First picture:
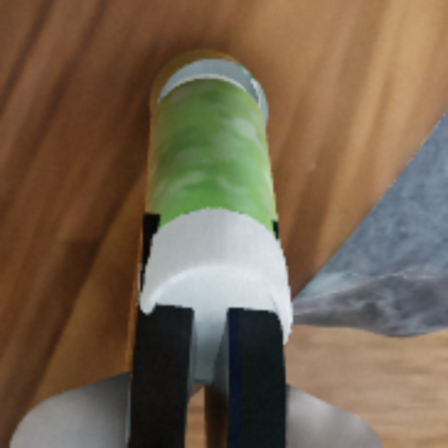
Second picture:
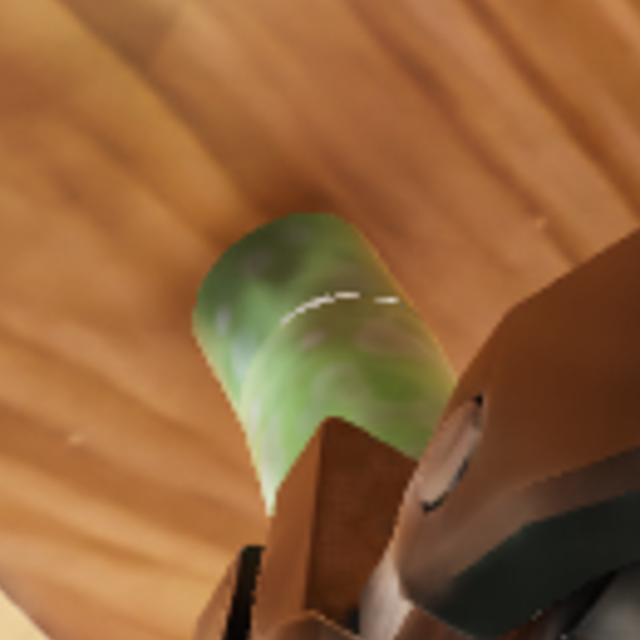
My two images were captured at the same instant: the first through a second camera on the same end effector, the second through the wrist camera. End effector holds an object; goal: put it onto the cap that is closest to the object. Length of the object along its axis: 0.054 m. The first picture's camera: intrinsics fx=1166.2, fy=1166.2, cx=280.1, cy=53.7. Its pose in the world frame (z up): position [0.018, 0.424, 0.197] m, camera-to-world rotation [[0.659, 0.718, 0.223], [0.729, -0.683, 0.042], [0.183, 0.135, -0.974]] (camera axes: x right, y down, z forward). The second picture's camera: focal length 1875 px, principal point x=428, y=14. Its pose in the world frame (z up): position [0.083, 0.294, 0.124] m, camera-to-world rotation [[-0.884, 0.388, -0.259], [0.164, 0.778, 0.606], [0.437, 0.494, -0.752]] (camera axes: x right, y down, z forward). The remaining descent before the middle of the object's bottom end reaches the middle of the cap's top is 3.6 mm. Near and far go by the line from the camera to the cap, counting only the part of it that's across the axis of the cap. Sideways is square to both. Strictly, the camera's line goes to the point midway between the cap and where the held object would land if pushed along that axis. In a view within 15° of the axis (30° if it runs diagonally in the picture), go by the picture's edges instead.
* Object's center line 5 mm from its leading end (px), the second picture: x=346, y=396
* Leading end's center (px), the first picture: x=207, y=116
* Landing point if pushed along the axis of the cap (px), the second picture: x=319, y=342
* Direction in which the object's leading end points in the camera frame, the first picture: [-0.06, -0.42, 0.90]
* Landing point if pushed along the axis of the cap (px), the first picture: x=204, y=112
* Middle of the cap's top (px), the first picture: x=207, y=108
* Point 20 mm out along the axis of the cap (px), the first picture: x=224, y=133
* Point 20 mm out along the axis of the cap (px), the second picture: x=417, y=503
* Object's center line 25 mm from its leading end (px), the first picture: x=208, y=198
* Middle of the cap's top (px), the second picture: x=320, y=348
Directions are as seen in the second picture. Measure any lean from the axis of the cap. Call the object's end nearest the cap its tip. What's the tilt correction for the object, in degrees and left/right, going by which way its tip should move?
5° left
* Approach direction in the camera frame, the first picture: [-0.18, -0.14, 0.97]
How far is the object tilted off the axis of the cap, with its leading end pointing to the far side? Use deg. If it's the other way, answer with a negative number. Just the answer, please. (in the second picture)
18
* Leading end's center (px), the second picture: x=335, y=367
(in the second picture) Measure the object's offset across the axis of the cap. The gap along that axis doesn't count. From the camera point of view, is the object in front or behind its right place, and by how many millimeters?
In front, 0.8 mm
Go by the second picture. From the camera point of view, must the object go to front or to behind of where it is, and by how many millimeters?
To behind, 0.8 mm
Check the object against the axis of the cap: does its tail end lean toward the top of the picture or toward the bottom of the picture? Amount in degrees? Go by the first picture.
Down, 17°
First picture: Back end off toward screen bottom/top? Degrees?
Toward screen bottom, 17°
